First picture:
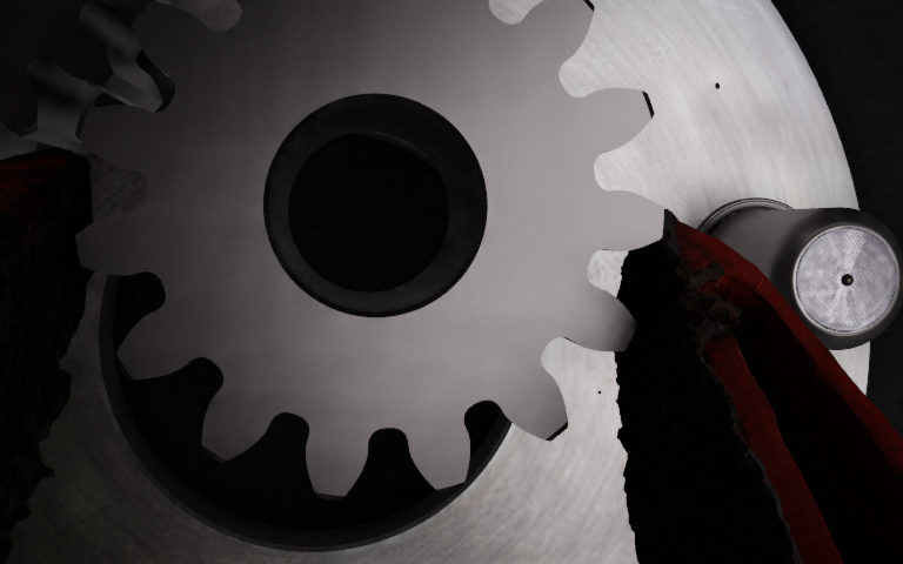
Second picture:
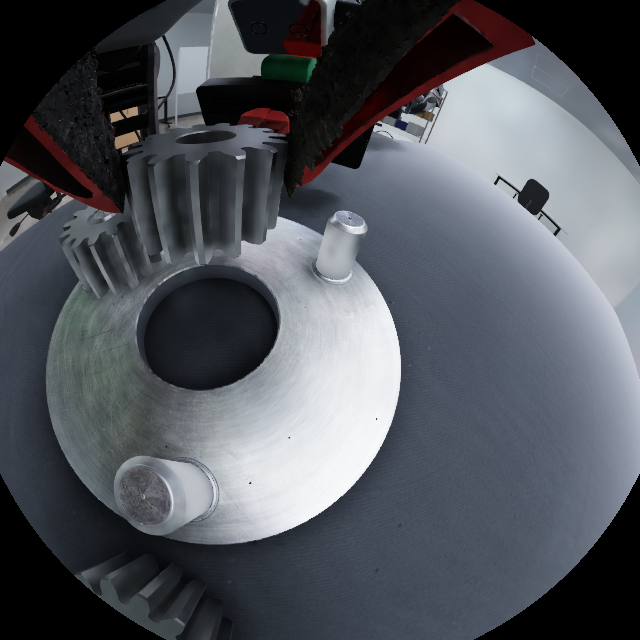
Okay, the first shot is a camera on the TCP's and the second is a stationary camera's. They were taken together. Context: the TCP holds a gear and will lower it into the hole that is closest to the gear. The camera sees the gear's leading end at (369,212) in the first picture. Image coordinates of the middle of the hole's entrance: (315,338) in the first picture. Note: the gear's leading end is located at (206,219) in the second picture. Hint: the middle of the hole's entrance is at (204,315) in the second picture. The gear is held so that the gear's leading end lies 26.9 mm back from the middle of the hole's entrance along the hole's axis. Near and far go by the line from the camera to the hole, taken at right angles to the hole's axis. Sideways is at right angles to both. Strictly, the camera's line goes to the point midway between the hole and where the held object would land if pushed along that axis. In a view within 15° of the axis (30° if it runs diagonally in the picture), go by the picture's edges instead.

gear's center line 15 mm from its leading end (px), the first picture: (372,208)
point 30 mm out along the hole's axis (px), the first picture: (301,372)
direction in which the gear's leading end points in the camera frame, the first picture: [-0.10, -0.05, 0.99]
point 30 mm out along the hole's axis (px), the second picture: (187,243)
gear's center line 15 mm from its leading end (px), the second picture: (204,172)
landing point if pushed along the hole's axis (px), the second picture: (214,281)
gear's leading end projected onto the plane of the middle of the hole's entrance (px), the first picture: (367,215)
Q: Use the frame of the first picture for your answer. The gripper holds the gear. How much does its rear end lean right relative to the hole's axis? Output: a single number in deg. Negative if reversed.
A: 1
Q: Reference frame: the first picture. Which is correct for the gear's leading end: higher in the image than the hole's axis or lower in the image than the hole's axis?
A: higher
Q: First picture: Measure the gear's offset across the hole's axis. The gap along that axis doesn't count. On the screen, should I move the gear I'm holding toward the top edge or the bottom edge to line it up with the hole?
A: bottom
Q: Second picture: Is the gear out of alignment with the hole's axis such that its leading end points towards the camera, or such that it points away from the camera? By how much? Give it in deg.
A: 0°
